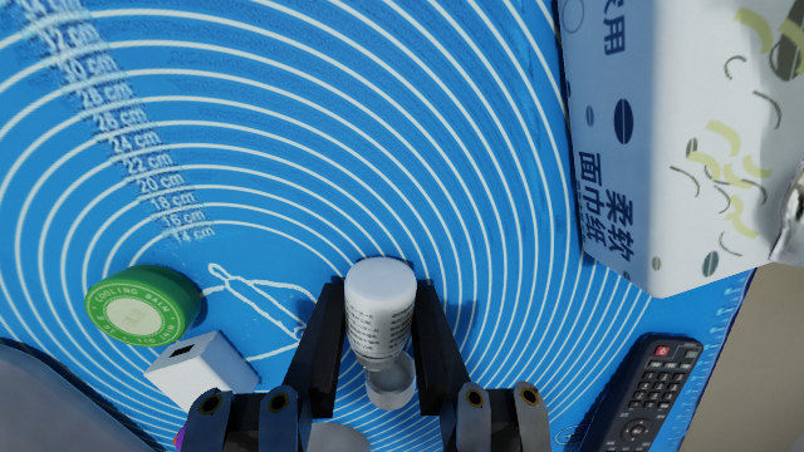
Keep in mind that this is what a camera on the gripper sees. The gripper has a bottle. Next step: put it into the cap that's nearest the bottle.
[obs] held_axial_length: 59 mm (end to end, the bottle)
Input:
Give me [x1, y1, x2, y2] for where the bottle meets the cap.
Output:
[280, 250, 480, 450]
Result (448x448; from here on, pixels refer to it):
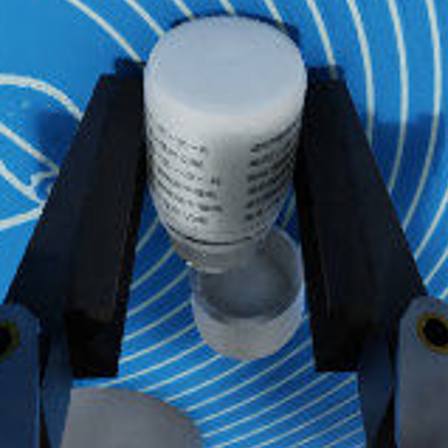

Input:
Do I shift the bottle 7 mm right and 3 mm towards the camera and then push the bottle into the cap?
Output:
Not yet. Swing the bottle's back end 5.4° left and 4.7° away from the camera, pivoting on its leading end. Then make that move, and push it straight in.

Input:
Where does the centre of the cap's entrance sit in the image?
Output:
[246, 267]

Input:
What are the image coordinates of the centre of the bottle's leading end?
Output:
[217, 228]

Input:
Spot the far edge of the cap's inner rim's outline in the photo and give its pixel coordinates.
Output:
[242, 225]

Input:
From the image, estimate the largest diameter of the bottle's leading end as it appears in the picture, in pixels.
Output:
93

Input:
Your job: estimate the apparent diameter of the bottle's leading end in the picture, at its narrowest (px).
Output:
84

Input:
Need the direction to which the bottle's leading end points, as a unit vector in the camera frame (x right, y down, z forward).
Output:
[-0.09, 0.88, 0.46]

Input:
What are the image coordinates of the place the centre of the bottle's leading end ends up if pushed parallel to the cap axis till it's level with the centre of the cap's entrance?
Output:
[219, 262]
